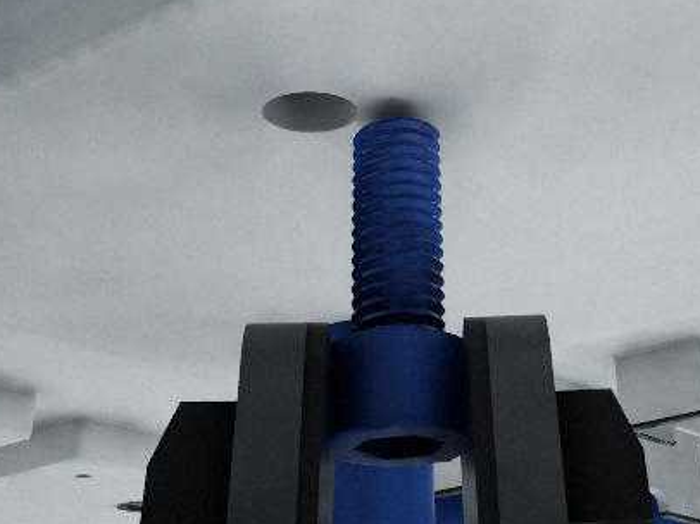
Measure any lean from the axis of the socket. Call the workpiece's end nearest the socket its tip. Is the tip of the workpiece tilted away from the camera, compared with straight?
Yes
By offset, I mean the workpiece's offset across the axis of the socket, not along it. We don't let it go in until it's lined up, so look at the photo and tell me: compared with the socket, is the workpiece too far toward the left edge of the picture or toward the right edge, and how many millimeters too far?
Toward the right edge, 8 mm
